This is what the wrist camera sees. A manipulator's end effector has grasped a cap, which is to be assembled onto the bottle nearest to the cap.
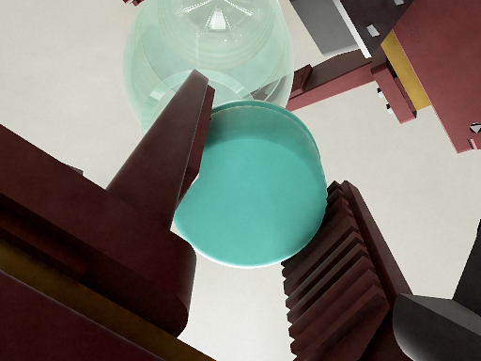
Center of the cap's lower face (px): (247, 169)
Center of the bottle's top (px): (201, 129)
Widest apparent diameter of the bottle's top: 121 px
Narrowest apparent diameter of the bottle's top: 109 px
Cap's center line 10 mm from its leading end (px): (247, 188)
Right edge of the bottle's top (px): (261, 132)
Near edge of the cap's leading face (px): (252, 99)
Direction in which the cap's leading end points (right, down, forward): [0.01, -0.44, 0.90]
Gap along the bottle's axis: 28.1 mm
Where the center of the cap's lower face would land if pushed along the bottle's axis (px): (245, 119)
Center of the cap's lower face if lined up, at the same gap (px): (194, 180)
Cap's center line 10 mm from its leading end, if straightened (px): (248, 192)
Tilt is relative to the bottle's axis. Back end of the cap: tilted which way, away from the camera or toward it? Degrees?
Toward the camera, 5°
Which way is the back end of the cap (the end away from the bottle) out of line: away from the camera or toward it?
Toward it
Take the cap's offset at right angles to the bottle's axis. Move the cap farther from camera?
Yes
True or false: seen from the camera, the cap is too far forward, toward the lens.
True
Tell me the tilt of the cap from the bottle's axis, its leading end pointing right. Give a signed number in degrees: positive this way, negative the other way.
1
